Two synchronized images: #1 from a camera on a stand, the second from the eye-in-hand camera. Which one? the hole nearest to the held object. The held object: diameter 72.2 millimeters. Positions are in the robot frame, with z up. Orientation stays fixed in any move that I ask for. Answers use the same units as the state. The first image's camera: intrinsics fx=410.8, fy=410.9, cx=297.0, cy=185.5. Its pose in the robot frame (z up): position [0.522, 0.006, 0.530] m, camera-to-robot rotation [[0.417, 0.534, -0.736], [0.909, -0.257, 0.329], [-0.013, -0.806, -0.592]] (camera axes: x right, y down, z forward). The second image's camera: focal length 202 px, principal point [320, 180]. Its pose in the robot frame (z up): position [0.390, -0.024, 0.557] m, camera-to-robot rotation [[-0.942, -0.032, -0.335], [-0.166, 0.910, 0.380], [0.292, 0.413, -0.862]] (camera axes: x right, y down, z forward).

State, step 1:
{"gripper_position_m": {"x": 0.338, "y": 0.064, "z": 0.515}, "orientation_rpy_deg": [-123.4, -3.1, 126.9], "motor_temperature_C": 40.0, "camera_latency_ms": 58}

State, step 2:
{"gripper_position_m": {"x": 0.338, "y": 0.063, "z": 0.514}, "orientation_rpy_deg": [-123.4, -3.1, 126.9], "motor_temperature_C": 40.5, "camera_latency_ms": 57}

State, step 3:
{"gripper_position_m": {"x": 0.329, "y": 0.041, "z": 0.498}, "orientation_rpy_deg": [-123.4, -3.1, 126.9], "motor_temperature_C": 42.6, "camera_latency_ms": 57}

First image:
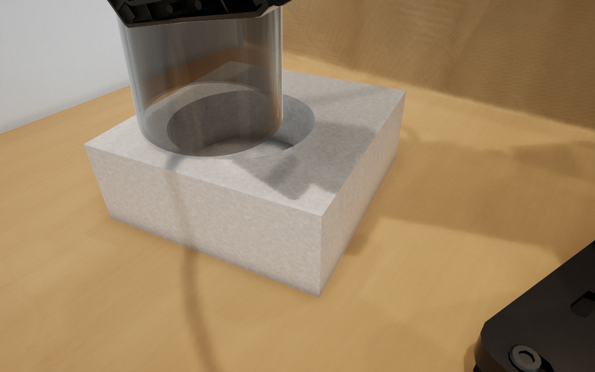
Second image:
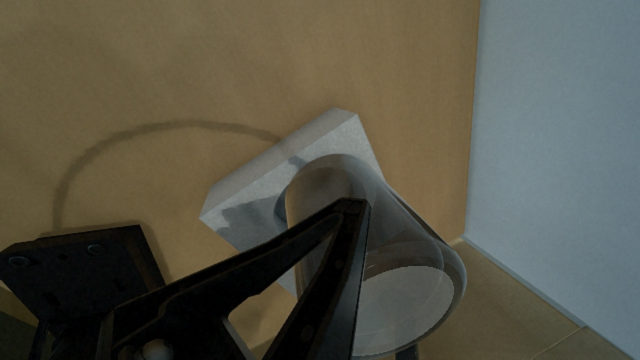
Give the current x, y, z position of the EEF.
{"x": 0.329, "y": 0.041, "z": 0.498}

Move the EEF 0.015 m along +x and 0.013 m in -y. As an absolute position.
{"x": 0.344, "y": 0.028, "z": 0.498}

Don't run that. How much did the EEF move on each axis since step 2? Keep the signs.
{"x": -0.009, "y": -0.022, "z": -0.016}
